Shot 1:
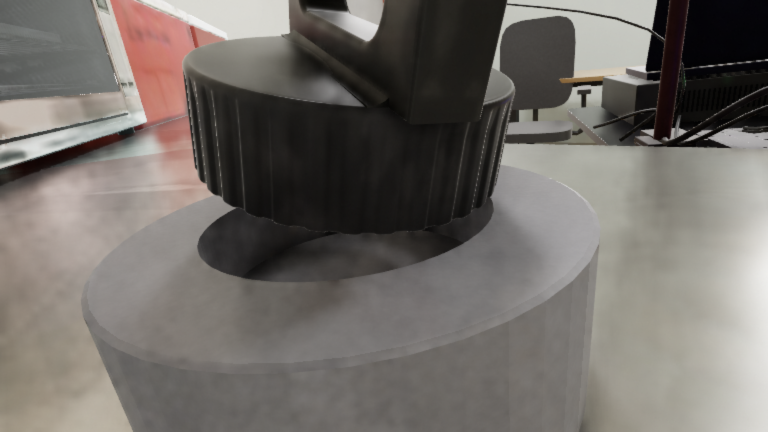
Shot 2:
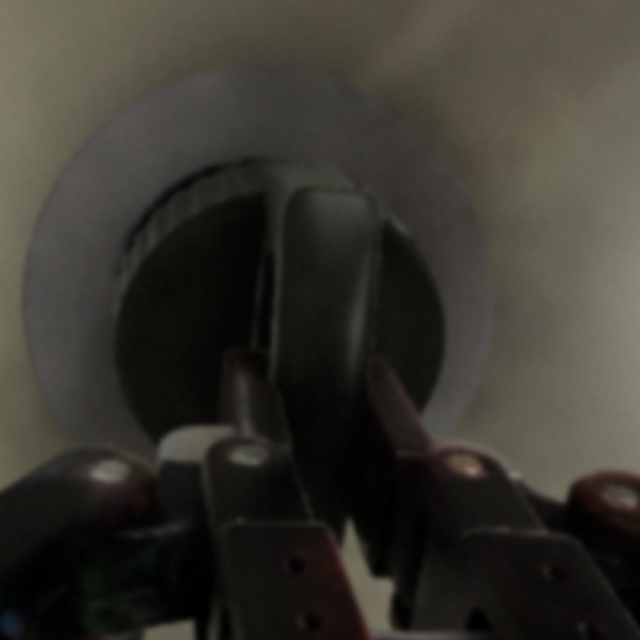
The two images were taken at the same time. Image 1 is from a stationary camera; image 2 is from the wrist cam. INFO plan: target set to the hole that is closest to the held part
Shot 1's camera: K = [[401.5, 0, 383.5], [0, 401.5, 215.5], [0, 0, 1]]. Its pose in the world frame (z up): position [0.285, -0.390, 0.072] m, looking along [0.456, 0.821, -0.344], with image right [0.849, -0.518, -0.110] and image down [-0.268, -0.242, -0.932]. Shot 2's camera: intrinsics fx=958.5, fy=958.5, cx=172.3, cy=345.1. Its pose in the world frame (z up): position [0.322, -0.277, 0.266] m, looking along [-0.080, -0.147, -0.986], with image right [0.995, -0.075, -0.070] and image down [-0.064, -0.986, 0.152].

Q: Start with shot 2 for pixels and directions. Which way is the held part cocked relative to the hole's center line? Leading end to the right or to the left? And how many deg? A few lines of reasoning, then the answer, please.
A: Leading end at (268, 313)
50 mm back along its center line: (300, 419)
If it were straight, that would be at (276, 348)
The difference has a component of 25.6 px to the right
At about 5.78 px/mm, that's 25.6 / 5.78 = 4.4 mm
Its rear end leans asin(4.4 / 50) = 5° that way, so its leading end points to the left
Answer: 5° left

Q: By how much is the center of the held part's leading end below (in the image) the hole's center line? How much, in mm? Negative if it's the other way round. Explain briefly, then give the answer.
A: Leading end at (268, 313), hole at (253, 308)
Gap along the axis ≈ 13.0 mm
Pushed straight in, it lands at (266, 306)
Its miss has a component of 1.9 px toward the top of the picture
Scale that way ≈ 4.2 px/mm
Offset = 1.9 / 4.2 = 0.5 mm
Answer: -0.5

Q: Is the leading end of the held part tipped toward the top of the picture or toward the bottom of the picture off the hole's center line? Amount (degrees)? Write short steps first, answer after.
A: Leading end at (268, 313)
50 mm back along its center line: (300, 419)
If it were straight, that would be at (276, 348)
The difference has a component of 73.1 px toward the bottom of the picture
At about 5.65 px/mm, that's 73.1 / 5.65 = 12.9 mm
Its rear end leans asin(12.9 / 50) = 15° that way, so its leading end points toward the top of the picture
Answer: 15° up
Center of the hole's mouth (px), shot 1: (347, 211)
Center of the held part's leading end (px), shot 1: (351, 157)
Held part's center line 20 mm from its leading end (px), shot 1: (355, 71)
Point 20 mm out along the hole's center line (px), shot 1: (335, 130)
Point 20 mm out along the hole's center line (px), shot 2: (254, 319)
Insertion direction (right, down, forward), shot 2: [0.07, -0.15, 0.99]
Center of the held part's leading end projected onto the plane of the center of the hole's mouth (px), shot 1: (358, 207)
